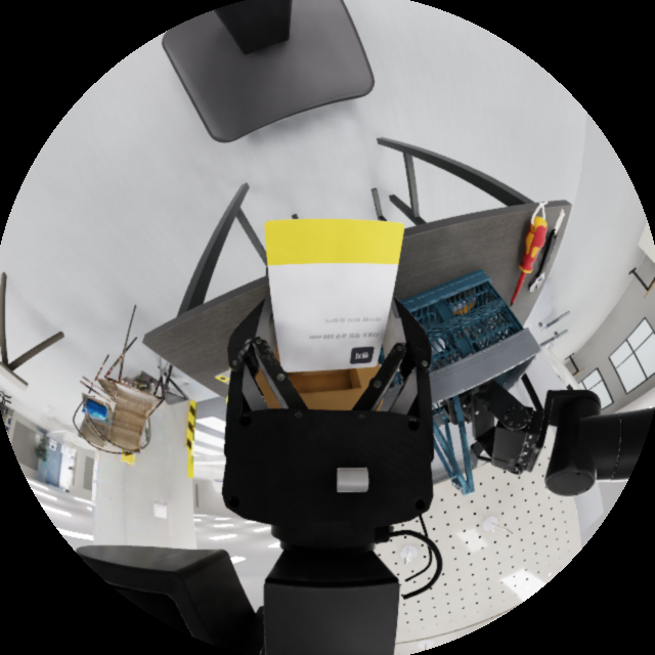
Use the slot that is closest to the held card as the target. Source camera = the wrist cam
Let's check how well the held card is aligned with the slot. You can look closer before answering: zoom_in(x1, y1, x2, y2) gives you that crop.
zoom_in(100, 110, 440, 450)
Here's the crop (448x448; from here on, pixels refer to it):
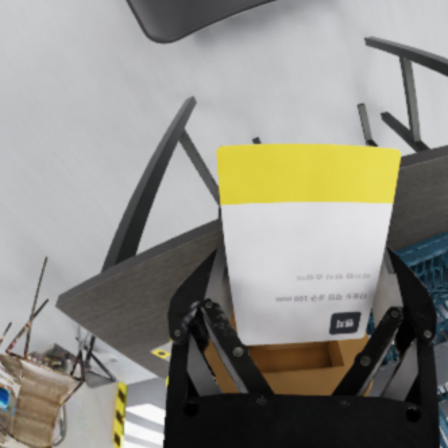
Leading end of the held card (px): (300, 323)
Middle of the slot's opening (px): (292, 350)
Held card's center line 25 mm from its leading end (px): (301, 290)
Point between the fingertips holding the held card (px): (303, 250)
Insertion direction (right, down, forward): [-0.14, 0.65, 0.75]
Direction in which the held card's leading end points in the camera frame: [-0.03, 0.79, 0.61]
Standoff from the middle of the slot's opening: 41.5 mm
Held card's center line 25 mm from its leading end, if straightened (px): (306, 297)
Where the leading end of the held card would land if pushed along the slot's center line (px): (291, 356)

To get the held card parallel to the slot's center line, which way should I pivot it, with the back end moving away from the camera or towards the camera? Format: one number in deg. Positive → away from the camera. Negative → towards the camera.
-10.1

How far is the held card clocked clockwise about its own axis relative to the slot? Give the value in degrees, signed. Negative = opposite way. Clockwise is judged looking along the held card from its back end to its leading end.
4.5

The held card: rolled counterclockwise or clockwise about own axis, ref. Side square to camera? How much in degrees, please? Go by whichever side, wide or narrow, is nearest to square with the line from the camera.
6.9 degrees counterclockwise

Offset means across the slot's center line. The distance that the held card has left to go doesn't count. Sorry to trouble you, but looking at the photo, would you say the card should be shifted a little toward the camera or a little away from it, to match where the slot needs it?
away

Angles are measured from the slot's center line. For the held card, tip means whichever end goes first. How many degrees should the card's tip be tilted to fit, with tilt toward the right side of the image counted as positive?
-8.5°

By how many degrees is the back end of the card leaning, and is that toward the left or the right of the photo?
8.5°, toward the left.
